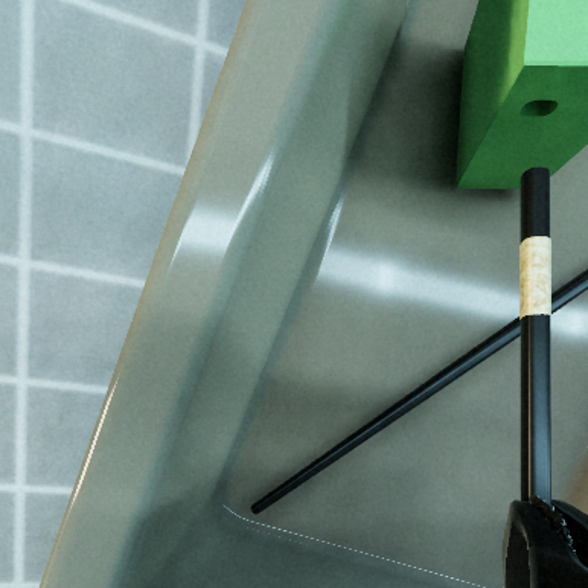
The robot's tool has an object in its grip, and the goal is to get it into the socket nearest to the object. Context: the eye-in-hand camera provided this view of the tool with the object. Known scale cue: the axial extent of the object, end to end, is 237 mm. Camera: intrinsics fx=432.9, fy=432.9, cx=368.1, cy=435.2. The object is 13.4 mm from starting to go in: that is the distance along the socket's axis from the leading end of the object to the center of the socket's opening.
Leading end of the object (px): [534, 173]
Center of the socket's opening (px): [538, 108]
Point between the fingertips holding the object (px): [531, 525]
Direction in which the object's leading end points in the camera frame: [0.00, -1.00, 0.00]
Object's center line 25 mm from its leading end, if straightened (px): [525, 270]
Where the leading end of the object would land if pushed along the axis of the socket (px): [540, 116]

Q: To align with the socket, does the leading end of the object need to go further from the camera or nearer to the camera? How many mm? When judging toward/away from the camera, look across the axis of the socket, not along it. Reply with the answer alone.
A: 4.8 mm nearer

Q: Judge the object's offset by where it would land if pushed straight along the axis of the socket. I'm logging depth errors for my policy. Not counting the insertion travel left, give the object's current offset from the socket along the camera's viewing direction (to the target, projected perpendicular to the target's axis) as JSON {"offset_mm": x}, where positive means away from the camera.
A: {"offset_mm": 4.8}

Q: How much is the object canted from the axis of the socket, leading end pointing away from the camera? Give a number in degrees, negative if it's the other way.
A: 12.6

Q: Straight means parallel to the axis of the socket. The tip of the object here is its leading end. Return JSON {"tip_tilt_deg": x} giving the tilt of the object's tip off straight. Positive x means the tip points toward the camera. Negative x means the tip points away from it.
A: {"tip_tilt_deg": -12.6}

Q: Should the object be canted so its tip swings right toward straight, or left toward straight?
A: Right

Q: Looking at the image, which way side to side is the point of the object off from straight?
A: Left
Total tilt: 13.8°
